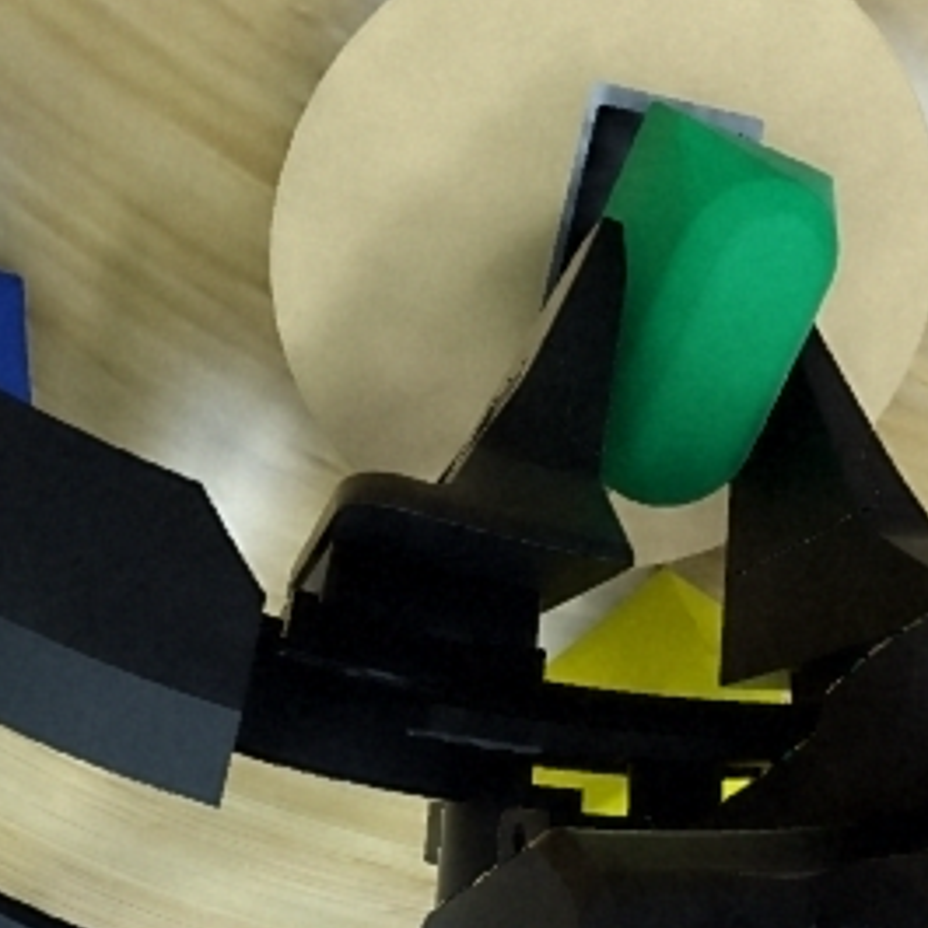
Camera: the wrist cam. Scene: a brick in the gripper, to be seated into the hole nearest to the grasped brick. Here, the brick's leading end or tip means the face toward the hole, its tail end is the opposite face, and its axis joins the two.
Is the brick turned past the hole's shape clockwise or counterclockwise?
clockwise
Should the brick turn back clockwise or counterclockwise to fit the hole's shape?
counterclockwise
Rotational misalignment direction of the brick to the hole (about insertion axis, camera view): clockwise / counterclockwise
clockwise
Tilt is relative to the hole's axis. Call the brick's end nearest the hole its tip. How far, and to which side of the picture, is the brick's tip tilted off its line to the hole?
2° to the right
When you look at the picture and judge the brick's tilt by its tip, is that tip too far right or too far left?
The tip is too far right.
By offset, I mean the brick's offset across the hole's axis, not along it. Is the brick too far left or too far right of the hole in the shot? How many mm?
Right, 1.5 mm
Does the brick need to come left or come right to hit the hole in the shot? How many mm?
Left, 1.5 mm
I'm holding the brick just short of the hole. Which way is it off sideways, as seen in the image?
Right.
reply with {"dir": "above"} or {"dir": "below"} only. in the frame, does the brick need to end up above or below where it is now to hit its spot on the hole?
{"dir": "below"}
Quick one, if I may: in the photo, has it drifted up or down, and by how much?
Up, 1.9 mm
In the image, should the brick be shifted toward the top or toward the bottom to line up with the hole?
Toward the bottom
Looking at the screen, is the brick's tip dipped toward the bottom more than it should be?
No
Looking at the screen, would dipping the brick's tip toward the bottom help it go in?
Yes
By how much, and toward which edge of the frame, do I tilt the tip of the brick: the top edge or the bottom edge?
2° toward the bottom edge
